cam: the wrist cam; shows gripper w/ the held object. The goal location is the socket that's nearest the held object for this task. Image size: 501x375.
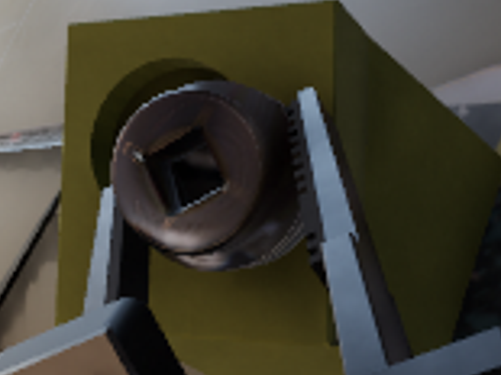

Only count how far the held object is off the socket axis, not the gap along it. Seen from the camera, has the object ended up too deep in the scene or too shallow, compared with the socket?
Too shallow

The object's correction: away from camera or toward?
Away from the camera.

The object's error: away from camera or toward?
Toward the camera.

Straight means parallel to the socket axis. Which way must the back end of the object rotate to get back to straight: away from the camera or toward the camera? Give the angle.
Away from the camera, 3°

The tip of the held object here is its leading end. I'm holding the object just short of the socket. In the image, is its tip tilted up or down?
Up

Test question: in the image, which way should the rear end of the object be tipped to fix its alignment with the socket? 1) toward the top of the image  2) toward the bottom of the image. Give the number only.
1

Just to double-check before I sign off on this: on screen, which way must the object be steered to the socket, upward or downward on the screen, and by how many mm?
Upward, 3 mm

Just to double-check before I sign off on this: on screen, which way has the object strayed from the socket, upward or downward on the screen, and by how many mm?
Downward, 3 mm

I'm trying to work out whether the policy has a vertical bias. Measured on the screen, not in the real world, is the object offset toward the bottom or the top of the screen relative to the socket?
Bottom
